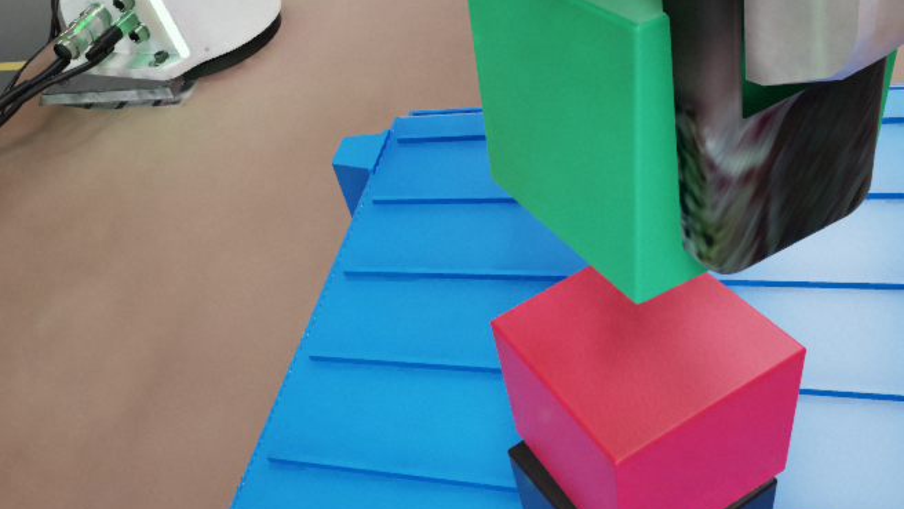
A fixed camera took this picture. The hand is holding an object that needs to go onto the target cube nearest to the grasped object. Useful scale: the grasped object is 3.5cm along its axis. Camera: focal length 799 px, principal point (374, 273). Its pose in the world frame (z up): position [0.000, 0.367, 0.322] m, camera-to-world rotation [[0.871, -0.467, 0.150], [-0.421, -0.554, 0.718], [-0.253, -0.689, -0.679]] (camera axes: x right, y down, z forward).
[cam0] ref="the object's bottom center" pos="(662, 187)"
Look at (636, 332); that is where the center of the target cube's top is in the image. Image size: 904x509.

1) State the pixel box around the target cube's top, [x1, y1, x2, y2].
[487, 227, 810, 466]
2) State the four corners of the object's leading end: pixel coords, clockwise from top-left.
(490, 180), (680, 99), (867, 196), (636, 307)
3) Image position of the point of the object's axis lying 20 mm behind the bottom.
(665, 55)
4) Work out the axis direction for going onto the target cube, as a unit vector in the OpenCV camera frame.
[0.25, 0.69, 0.68]
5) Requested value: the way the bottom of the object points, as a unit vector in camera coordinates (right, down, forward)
[0.20, 0.76, 0.62]
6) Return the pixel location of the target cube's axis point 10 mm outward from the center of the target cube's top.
(634, 291)
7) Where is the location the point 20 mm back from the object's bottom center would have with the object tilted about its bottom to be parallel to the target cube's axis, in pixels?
(660, 64)
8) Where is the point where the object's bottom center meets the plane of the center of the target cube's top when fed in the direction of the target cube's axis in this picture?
(663, 318)
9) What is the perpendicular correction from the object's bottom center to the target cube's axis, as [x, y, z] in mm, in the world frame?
[-5.3, 0.2, 0.0]
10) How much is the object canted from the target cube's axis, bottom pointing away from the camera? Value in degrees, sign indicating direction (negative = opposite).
-6
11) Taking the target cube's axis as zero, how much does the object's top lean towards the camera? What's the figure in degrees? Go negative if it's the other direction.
-6
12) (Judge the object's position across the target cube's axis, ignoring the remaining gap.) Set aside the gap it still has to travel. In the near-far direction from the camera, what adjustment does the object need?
Move it nearer the camera.
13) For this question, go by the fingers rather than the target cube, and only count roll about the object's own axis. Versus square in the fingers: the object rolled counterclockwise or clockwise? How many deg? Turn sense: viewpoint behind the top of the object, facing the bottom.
Clockwise, 1 degree
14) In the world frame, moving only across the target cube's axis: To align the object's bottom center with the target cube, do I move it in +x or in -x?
-x
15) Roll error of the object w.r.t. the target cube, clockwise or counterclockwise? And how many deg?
Clockwise, 1 degree
